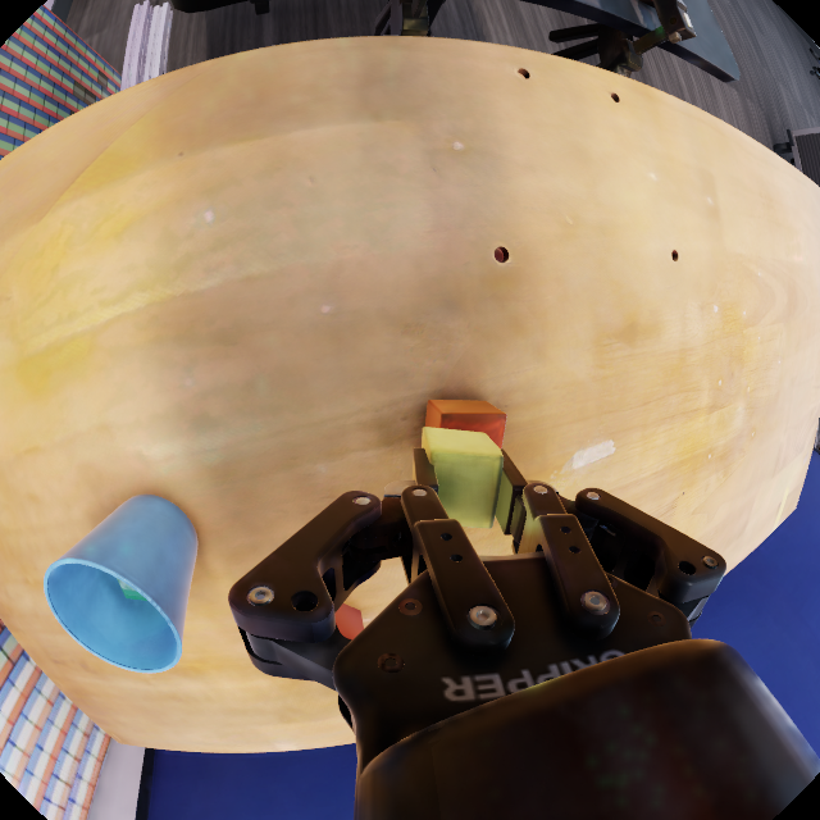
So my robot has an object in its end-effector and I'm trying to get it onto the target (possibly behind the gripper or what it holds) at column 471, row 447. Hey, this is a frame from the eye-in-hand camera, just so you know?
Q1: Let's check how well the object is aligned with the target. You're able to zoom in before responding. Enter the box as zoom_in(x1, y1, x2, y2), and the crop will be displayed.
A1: zoom_in(360, 340, 560, 540)
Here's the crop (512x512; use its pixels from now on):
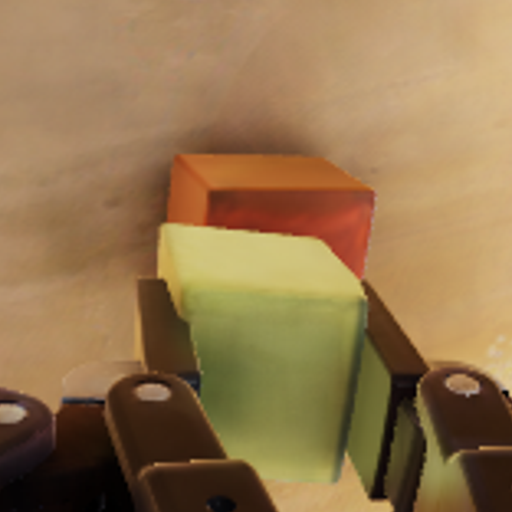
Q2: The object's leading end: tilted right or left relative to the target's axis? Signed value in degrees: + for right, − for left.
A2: +15
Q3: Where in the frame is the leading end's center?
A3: (235, 313)
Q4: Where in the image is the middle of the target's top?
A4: (285, 277)
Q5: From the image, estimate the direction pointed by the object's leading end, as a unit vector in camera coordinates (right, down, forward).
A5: [0.04, -0.29, 0.96]
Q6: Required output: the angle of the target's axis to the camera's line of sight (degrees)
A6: 31°
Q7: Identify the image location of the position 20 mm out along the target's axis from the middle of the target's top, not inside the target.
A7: (324, 315)
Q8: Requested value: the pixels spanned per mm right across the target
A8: 4.6
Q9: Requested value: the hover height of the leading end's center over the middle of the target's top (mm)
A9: 16.3 mm
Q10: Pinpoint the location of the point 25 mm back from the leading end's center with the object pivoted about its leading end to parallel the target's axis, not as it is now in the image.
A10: (285, 374)
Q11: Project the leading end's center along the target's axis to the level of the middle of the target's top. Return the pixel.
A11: (208, 281)
